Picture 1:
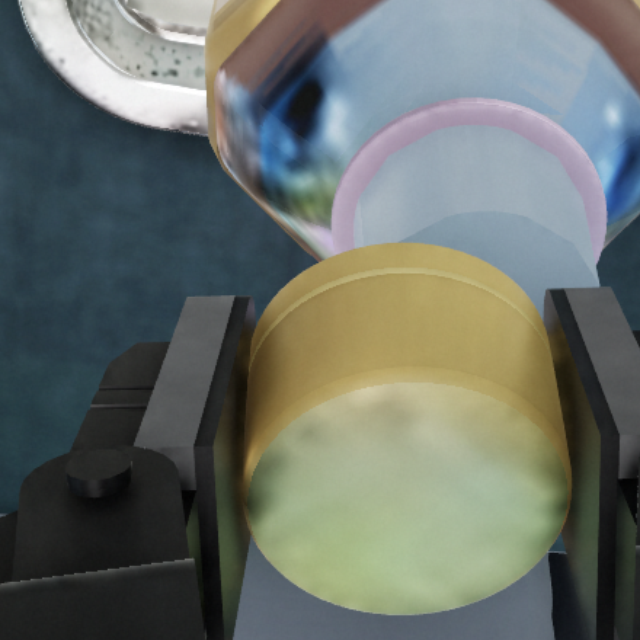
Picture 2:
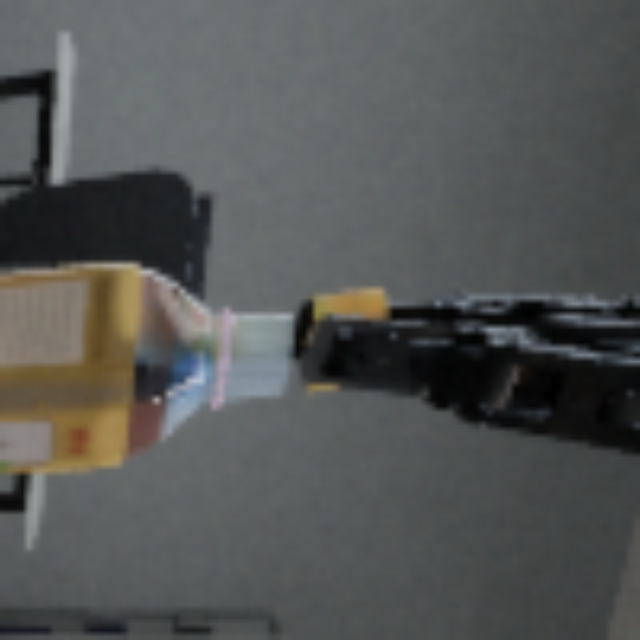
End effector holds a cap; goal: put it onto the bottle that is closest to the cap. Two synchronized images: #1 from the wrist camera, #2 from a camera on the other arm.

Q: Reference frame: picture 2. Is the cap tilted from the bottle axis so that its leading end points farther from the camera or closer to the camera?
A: farther
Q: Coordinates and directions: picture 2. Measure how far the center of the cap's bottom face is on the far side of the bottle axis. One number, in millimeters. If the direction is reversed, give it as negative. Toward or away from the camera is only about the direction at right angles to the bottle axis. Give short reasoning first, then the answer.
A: Picture 2: leading end at [308, 345], bottle at [286, 354]
Picture 1: leading end at [399, 363], bottle at [481, 317]
Let g be the gap along the axis, d the offset away from picture 2's camera, and s the offset downward in picture 2
s ≈ -2.4 mm
In picture 2 it looks 6.6 mm out along the axis: 0.99 g - 0.11 d = 6.6
In picture 1 it looks -9.3 mm across the axis (right is positive): -0.95 d + 0.3 s = -9.3
Solving: g = 7.7 mm, d = 9.0 mm
Final answer: 9.0
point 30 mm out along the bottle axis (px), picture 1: [503, 495]
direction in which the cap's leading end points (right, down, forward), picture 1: [-0.05, -0.53, 0.85]
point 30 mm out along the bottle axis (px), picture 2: [387, 347]
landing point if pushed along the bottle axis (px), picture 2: [283, 347]
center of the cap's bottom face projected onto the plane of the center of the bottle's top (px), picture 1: [398, 323]
